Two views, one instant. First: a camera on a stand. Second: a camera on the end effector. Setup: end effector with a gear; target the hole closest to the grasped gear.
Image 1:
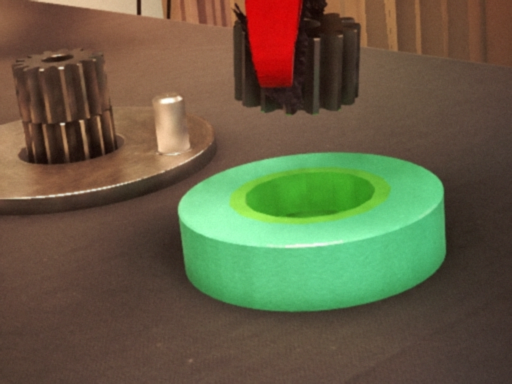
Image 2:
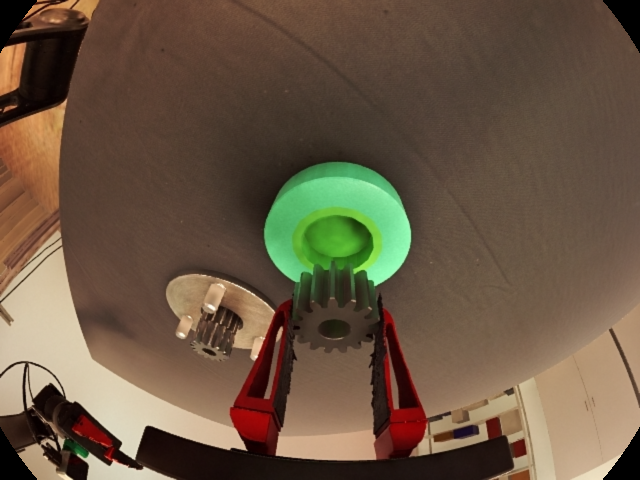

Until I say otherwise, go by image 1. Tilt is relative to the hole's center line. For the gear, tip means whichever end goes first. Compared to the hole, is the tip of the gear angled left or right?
Left.

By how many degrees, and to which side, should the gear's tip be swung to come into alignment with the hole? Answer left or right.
5.3 degrees, right

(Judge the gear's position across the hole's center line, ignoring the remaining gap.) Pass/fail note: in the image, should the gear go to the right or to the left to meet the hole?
To the right

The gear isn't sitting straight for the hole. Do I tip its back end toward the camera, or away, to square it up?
Away

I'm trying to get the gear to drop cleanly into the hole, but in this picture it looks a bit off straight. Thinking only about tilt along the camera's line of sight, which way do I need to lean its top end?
Away from the camera
